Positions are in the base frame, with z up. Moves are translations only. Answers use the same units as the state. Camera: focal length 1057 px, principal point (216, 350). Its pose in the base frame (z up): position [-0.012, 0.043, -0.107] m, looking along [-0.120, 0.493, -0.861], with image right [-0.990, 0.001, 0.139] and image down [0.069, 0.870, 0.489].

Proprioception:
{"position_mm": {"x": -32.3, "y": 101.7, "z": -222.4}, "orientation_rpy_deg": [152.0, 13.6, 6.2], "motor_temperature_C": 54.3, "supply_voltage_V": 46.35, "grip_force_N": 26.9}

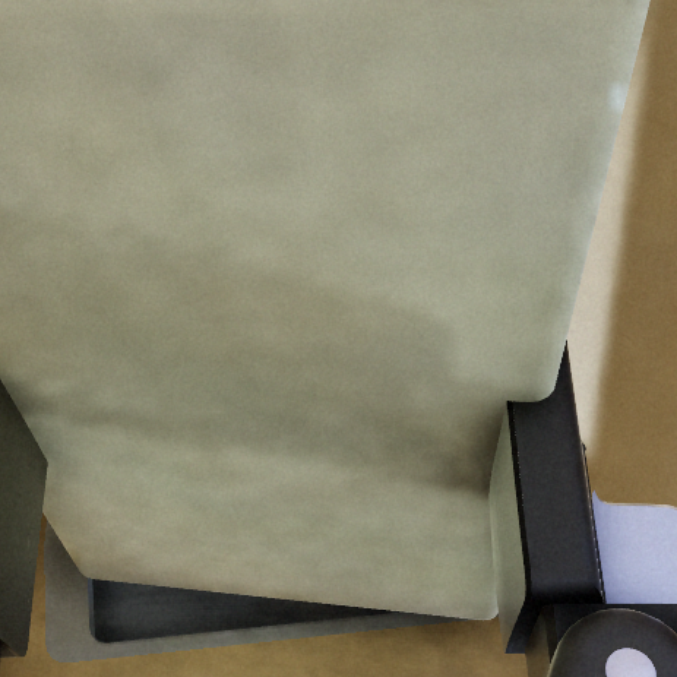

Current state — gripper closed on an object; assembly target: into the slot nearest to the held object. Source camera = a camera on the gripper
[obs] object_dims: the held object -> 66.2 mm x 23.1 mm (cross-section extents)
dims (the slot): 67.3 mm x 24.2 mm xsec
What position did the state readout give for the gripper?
{"x": -32.3, "y": 101.7, "z": -222.4}

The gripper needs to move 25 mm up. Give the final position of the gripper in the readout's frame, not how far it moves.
{"x": -32.3, "y": 101.7, "z": -197.4}
